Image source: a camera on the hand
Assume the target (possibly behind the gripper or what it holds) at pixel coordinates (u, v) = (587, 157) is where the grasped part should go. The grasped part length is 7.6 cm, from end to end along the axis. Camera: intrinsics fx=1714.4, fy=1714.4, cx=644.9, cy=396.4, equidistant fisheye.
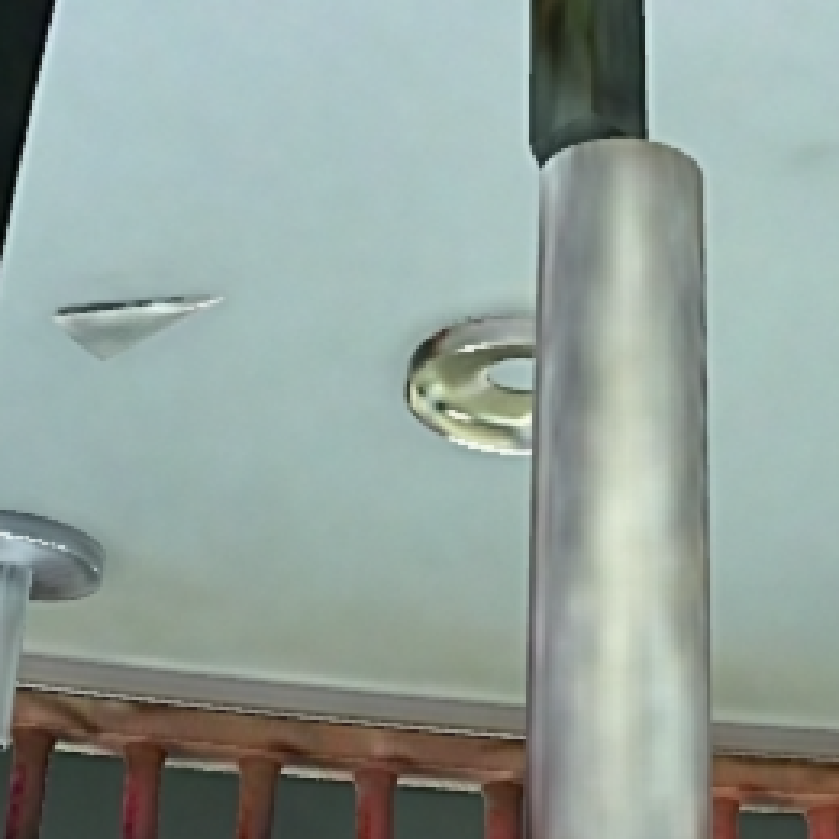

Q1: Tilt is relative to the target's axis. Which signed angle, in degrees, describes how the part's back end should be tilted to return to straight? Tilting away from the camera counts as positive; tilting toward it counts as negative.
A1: -6°

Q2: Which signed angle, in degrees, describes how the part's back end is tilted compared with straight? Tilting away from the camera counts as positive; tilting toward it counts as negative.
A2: +6°

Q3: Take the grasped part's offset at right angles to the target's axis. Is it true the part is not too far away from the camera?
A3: No
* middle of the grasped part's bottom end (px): (621, 180)
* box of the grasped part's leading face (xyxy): [539, 138, 703, 218]
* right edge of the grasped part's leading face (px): (703, 181)
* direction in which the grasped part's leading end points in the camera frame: [0.00, -0.92, 0.38]
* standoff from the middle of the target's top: 1 mm
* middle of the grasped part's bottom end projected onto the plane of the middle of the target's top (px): (621, 170)
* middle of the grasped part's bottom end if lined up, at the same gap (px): (587, 166)
